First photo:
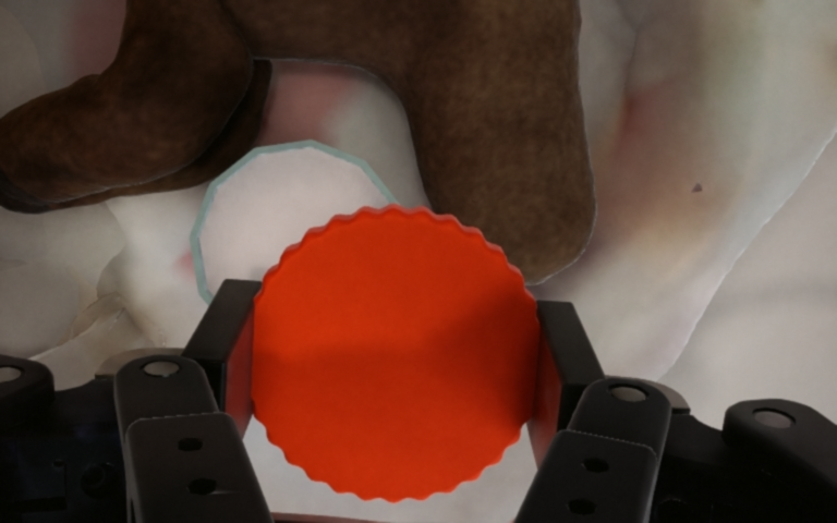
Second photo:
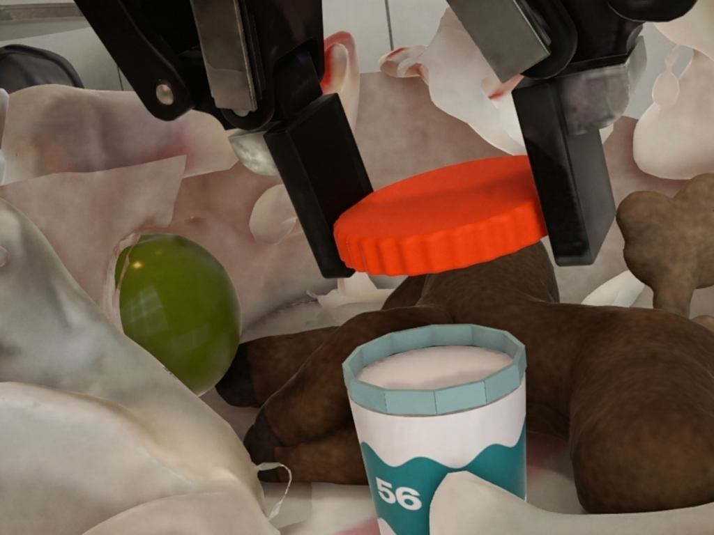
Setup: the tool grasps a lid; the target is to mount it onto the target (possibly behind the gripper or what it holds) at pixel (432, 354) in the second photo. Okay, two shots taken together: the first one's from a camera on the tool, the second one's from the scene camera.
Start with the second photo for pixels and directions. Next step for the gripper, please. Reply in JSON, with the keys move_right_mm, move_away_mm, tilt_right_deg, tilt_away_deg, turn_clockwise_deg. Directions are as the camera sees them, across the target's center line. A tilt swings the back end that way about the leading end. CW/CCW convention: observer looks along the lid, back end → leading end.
{"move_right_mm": -9.2, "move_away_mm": 21.3, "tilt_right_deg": 7, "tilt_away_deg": 5, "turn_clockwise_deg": 0}
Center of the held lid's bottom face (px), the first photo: [394, 348]
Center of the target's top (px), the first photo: [300, 249]
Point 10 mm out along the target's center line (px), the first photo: [299, 251]
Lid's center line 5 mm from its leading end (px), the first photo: [393, 357]
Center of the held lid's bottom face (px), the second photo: [457, 227]
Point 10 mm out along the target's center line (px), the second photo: [427, 317]
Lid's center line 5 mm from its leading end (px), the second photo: [452, 205]
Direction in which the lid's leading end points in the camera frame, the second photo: [0.27, 0.91, 0.31]
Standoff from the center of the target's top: 36.6 mm
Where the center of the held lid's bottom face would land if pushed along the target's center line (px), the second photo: [474, 384]
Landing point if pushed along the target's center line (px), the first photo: [381, 323]
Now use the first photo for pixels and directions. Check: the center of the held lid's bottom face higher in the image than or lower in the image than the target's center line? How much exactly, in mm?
Lower, 15.8 mm
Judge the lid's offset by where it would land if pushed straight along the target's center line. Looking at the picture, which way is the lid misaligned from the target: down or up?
Down
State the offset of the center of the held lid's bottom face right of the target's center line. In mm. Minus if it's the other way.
17.0
